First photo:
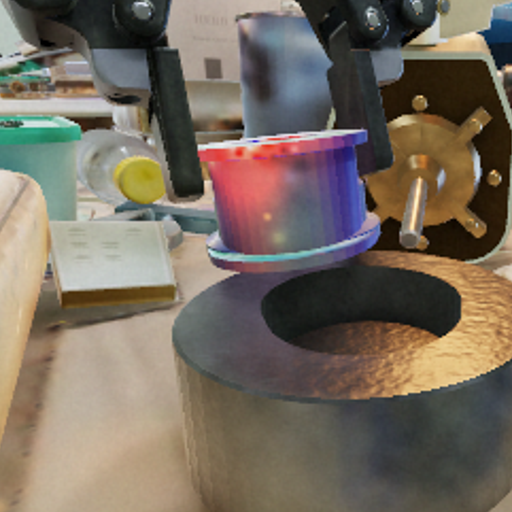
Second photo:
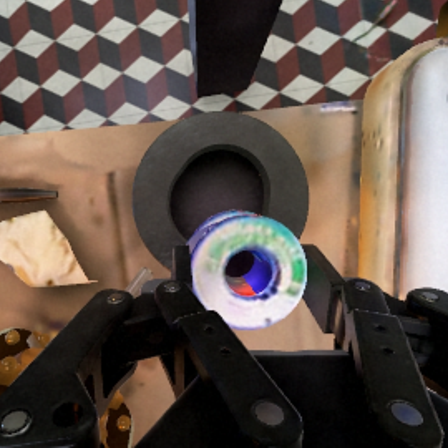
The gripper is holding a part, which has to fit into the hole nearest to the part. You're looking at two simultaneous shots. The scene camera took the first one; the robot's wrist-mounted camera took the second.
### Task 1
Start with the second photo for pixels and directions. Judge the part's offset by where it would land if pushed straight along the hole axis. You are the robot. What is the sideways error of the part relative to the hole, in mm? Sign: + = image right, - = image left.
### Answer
+5.9 mm

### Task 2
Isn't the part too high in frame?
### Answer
No

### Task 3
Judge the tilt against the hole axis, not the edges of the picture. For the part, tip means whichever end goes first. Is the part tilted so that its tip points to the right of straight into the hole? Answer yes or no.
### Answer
no

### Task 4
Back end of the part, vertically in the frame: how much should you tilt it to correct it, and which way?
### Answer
4.5°, up
